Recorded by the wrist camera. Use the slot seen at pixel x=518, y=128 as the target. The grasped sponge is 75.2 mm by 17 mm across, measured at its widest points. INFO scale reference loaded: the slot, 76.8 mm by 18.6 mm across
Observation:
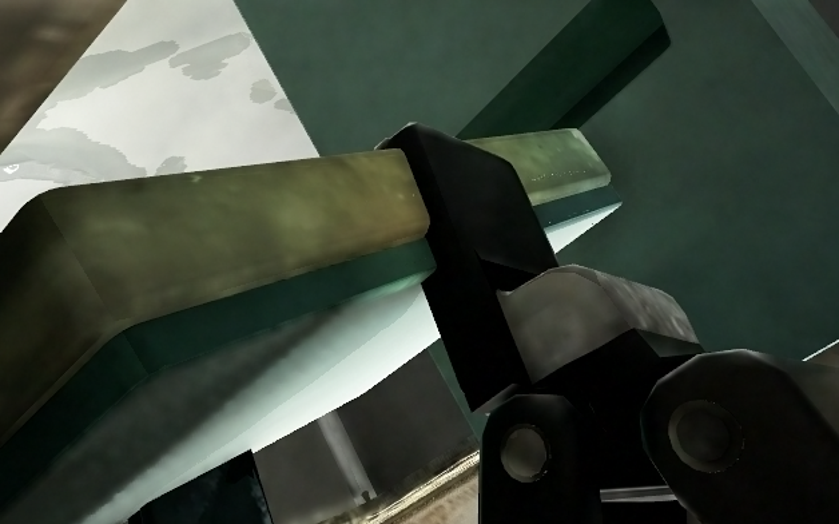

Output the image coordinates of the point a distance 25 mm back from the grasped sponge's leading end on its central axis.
(396,297)

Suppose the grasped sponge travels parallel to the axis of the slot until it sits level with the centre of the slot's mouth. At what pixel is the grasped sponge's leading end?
(520,260)

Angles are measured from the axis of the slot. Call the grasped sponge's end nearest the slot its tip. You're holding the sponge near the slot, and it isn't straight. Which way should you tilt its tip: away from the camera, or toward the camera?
toward

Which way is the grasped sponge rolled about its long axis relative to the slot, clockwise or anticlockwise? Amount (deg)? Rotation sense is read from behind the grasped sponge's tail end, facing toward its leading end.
1.1° clockwise

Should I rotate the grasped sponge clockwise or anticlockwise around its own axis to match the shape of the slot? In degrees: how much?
1.1° anticlockwise

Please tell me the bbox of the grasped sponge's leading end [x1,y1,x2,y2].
[323, 124, 630, 394]

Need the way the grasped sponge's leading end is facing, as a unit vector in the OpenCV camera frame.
[0.48, -0.17, 0.86]

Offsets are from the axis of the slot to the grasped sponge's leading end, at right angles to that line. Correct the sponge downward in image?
No

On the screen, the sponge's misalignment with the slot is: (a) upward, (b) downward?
(b) downward

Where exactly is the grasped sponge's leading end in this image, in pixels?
(460,272)

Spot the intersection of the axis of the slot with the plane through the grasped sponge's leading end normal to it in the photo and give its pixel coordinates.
(456,127)

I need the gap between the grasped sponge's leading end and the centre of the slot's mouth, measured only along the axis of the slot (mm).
21.8

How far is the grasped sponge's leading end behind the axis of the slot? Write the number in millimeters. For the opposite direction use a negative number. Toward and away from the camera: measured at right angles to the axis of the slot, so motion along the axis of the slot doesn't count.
2.3

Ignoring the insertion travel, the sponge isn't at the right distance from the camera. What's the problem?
It's too far from the camera.
